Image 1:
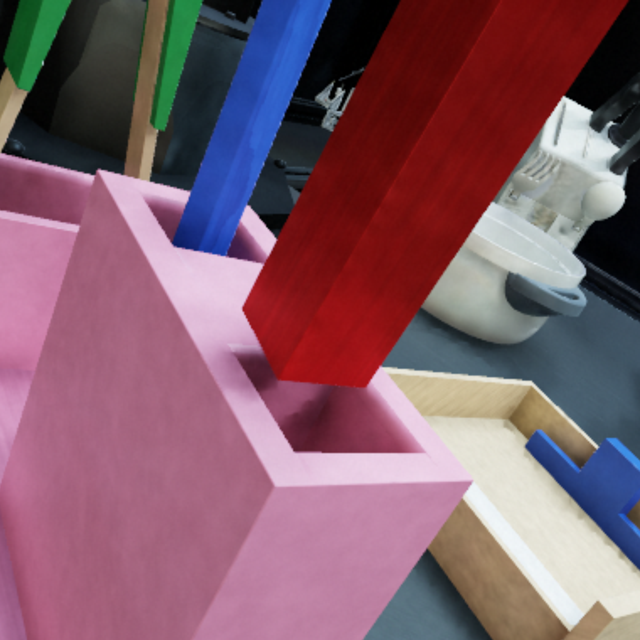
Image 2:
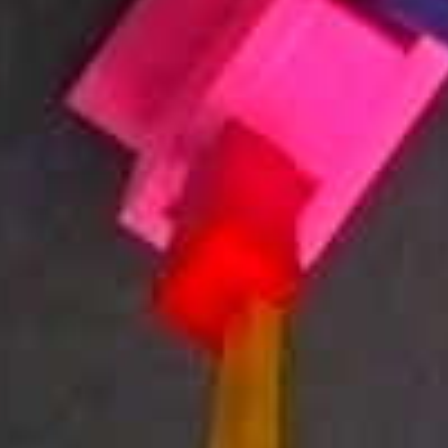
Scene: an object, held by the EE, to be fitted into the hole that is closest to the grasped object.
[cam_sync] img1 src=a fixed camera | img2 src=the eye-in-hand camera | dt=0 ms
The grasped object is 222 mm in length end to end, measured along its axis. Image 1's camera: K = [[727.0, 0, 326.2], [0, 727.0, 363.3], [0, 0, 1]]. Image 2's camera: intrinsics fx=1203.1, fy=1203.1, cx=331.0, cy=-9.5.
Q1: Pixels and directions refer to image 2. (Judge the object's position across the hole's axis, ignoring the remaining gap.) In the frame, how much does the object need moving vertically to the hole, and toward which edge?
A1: 6 mm, toward the bottom edge

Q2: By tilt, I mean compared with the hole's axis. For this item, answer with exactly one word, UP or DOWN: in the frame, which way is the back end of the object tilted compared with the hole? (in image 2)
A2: DOWN

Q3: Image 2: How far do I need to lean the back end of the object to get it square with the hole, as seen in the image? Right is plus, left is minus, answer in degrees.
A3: 3°

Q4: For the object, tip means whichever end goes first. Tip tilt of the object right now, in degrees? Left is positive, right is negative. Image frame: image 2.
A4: -3°
